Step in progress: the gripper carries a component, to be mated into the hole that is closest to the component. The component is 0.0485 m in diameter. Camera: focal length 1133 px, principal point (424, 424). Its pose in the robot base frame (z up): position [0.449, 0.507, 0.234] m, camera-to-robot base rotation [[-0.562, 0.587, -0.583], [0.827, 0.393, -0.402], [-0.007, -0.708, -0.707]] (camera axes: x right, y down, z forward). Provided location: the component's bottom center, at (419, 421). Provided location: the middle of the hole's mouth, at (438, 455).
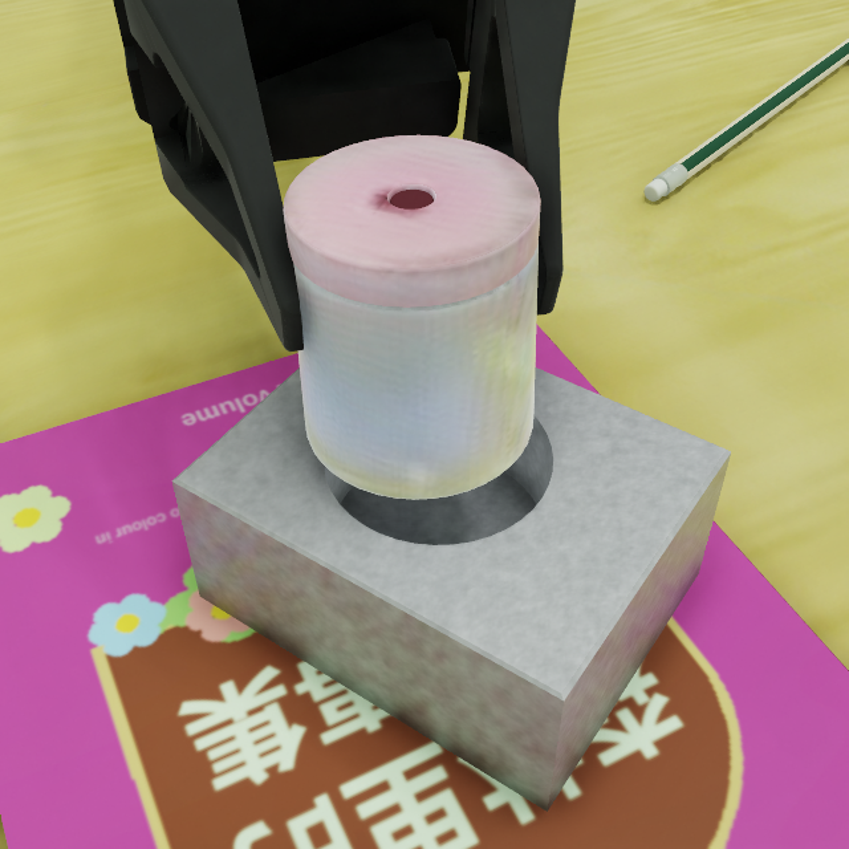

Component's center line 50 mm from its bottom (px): (412, 221)
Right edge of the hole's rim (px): (553, 454)
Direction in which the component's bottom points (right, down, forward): [0.02, 0.74, 0.67]
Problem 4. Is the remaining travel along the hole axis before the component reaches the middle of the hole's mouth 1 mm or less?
No
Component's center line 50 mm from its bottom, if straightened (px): (416, 228)
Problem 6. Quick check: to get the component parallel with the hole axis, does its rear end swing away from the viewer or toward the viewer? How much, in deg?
Toward, 3°
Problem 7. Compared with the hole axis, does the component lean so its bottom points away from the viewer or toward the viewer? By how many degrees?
Toward, 3°
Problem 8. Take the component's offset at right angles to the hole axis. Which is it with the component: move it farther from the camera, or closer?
Move it closer to the camera, 4.9 mm.
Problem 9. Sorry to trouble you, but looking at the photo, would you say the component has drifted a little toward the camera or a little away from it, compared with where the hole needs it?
away
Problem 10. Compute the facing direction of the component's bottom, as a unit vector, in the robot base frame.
[0.03, 0.04, -1.00]
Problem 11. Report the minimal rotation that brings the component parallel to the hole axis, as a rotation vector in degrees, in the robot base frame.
[-2, 2, 0]
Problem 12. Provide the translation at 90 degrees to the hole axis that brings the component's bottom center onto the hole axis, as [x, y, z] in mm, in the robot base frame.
[1.8, 6.0, 0.0]
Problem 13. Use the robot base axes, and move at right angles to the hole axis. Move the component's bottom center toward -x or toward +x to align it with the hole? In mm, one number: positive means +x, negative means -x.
1.8
